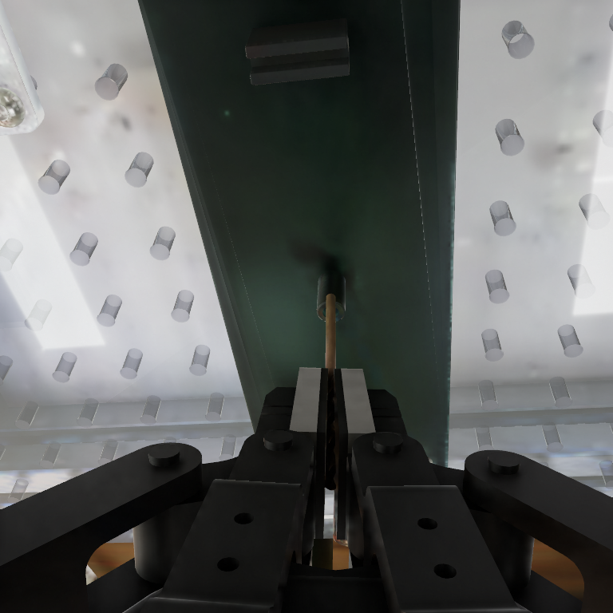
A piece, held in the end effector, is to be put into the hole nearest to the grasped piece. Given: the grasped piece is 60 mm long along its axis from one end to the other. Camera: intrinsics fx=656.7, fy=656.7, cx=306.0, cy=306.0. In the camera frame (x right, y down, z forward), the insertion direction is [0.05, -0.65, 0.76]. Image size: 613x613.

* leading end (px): (330, 296)
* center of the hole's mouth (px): (330, 312)
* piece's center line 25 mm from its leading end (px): (330, 363)
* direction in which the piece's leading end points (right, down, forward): [0.03, -0.65, 0.76]
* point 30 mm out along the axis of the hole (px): (328, 393)
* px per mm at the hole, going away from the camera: 2.7
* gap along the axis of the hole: 2.9 mm
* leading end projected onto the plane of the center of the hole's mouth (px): (331, 289)
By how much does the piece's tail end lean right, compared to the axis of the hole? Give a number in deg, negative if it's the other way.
1
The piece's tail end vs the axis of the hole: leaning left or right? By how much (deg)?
1 degree right
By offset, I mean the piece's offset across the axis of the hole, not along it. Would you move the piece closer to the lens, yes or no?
No
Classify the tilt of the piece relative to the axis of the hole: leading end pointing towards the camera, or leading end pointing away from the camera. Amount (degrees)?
0 degrees
